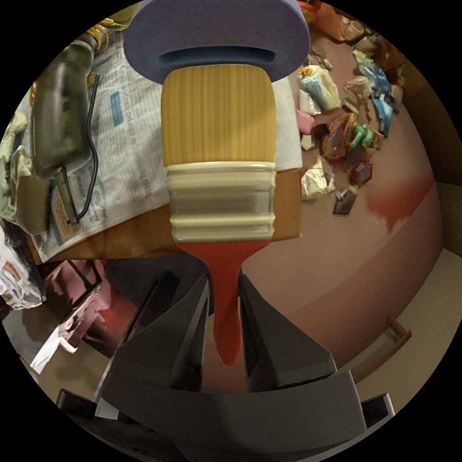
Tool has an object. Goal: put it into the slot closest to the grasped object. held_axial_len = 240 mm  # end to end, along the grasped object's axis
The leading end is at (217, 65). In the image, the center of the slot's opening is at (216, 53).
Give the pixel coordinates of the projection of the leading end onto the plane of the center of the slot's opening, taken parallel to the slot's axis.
(217, 63)

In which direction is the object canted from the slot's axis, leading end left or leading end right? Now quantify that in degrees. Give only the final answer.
0 degrees

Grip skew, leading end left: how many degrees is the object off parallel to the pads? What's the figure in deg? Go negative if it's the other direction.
3

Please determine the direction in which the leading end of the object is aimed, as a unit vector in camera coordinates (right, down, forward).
[-0.02, -0.95, -0.32]

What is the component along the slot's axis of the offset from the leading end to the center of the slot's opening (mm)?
1.5 mm

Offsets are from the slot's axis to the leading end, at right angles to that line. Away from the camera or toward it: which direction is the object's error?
Away from the camera.

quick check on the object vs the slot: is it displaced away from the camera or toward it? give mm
away from the camera, 8.9 mm

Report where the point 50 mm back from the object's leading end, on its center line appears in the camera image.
(217, 143)

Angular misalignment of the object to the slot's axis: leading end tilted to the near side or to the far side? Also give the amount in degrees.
Near side, 1 degree
